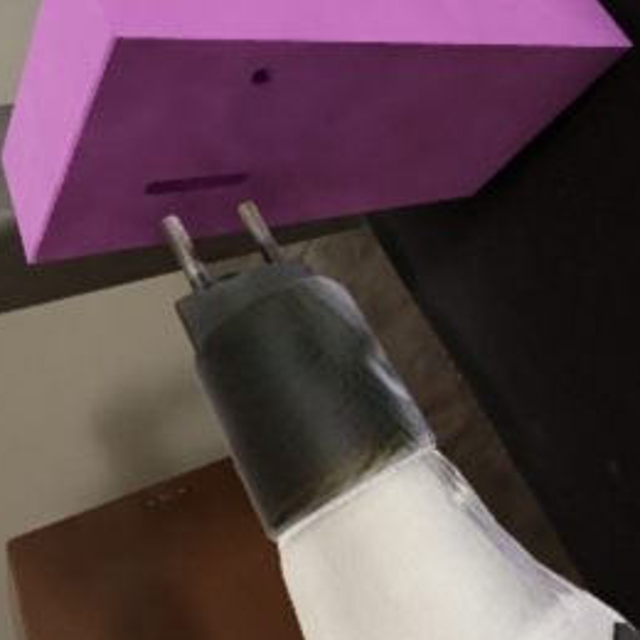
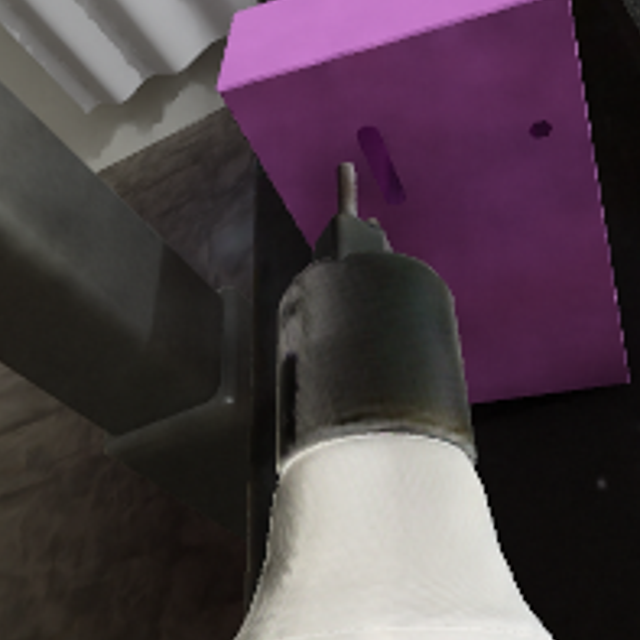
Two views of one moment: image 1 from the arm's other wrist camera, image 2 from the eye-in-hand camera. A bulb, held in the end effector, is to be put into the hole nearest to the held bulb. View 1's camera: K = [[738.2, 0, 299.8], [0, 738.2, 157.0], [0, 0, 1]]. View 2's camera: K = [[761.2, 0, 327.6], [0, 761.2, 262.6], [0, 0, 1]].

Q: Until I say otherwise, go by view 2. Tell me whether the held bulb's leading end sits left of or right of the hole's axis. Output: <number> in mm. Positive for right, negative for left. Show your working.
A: Leading end at x=358, y=195, hole at x=382, y=167
Gap along the axis ≈ 3.5 mm
Pushed straight in, it lands at x=359, y=184
Its miss has a component of 22.5 px left
Scale that way ≈ 4.58 px/mm
Offset = 22.5 / 4.58 = 4.9 mm
Answer: -4.9
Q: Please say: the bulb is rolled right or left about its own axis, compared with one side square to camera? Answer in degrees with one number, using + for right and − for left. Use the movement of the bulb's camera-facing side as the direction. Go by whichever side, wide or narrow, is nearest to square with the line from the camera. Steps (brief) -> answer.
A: Across its leading end, its midline runs from x=350, y=198 to x=367, y=193
Square to the camera, that would run from x=349, y=196 to x=367, y=195
So it's rolled about 15° left
Answer: -15
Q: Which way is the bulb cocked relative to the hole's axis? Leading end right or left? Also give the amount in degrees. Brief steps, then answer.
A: Leading end at x=358, y=195
50 mm back along its center line: x=373, y=402
If it were straight, that would be at x=350, y=396
The difference has a component of 23.2 px right
At about 5.64 px/mm, that's 23.2 / 5.64 = 4.1 mm
Its tail end leans asin(4.1 / 50) = 5° that way, so its leading end points left
Answer: left, 5°
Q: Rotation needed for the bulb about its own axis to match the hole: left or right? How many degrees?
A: left, 2°
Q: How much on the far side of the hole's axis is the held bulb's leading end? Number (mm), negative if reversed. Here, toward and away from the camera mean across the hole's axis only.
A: 5.3
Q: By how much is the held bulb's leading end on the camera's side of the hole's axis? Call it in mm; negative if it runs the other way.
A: -5.3
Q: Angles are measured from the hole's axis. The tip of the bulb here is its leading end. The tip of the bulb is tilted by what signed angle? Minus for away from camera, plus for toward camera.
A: +2°
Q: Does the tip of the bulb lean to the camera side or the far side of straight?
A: It leans to the camera side, by 2°.
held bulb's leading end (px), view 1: x=207, y=212
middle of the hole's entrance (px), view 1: x=198, y=183
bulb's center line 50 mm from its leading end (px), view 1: x=320, y=429
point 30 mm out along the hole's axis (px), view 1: x=250, y=314
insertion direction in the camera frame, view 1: [-0.39, -0.81, 0.44]
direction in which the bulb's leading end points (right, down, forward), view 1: [-0.47, -0.76, 0.45]
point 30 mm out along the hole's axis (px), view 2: x=380, y=275
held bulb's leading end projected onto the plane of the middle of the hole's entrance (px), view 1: x=202, y=198
